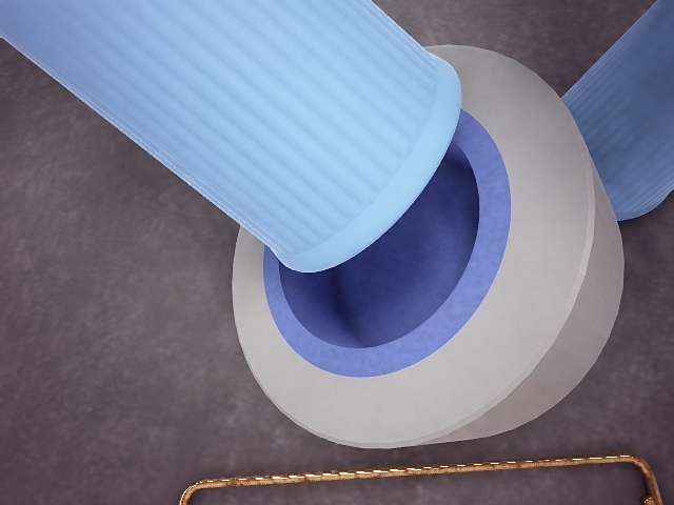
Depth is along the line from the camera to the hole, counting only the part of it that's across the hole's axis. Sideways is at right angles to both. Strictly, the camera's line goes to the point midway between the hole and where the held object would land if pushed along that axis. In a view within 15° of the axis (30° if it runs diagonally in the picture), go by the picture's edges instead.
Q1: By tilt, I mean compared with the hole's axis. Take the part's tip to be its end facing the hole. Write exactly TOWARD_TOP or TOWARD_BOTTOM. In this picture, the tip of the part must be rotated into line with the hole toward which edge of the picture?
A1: TOWARD_TOP
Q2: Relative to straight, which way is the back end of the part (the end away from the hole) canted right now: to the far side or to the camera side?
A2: Far side
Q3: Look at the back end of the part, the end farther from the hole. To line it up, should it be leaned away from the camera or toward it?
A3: Toward it
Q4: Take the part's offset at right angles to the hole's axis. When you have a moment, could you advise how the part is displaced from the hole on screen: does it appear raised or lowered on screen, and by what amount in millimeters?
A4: Raised, 16.6 mm
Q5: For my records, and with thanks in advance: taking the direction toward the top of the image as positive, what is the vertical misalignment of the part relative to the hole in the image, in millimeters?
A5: +16.6 mm
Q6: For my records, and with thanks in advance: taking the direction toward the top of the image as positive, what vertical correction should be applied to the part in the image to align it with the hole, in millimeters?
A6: -16.6 mm
